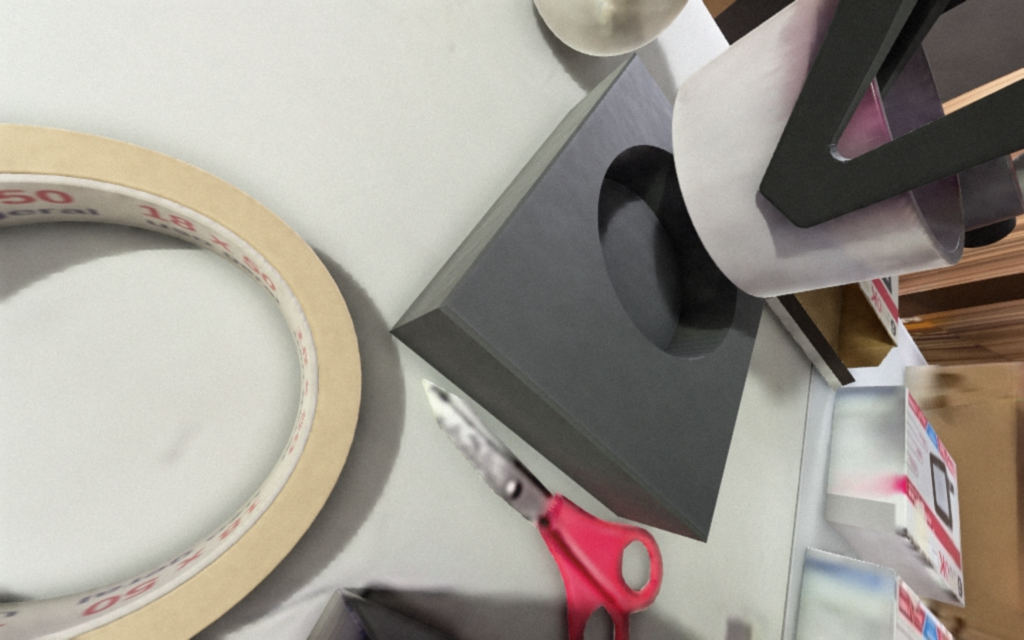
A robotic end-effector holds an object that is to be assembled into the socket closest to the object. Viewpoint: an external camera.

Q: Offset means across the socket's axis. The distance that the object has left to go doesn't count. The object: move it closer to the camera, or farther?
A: Closer

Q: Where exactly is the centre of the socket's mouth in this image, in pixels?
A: x=677, y=249

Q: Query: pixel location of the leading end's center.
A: x=743, y=183

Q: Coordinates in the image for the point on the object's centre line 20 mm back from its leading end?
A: x=811, y=155

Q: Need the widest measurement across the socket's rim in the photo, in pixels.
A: 222

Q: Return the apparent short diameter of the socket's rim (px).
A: 126

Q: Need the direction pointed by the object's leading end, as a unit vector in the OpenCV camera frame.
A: [-0.55, 0.14, 0.82]

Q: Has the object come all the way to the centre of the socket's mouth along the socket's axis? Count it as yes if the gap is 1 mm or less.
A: no

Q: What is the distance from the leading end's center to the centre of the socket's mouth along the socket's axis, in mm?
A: 22

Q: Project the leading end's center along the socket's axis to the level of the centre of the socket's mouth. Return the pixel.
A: x=684, y=209

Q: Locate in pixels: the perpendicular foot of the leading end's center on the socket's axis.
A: x=738, y=228

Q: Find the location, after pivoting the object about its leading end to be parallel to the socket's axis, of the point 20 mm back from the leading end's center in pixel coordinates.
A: x=811, y=153
